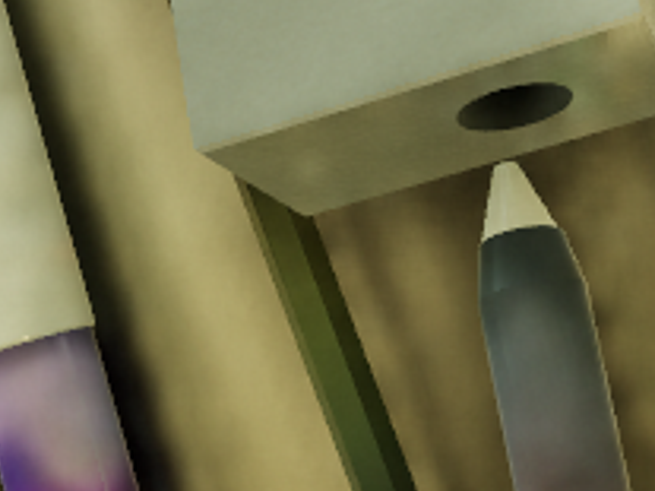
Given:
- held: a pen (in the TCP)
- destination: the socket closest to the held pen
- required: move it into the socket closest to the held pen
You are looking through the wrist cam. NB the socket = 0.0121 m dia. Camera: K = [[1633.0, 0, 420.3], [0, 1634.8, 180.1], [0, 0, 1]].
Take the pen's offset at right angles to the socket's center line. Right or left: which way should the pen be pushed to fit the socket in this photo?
It should be pushed to the right.
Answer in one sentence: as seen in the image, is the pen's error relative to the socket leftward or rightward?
Its error is leftward.
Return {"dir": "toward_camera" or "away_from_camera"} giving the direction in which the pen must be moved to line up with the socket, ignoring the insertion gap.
{"dir": "toward_camera"}
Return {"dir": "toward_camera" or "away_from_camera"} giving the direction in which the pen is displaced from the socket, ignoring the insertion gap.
{"dir": "away_from_camera"}
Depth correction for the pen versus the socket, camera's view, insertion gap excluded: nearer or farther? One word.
nearer
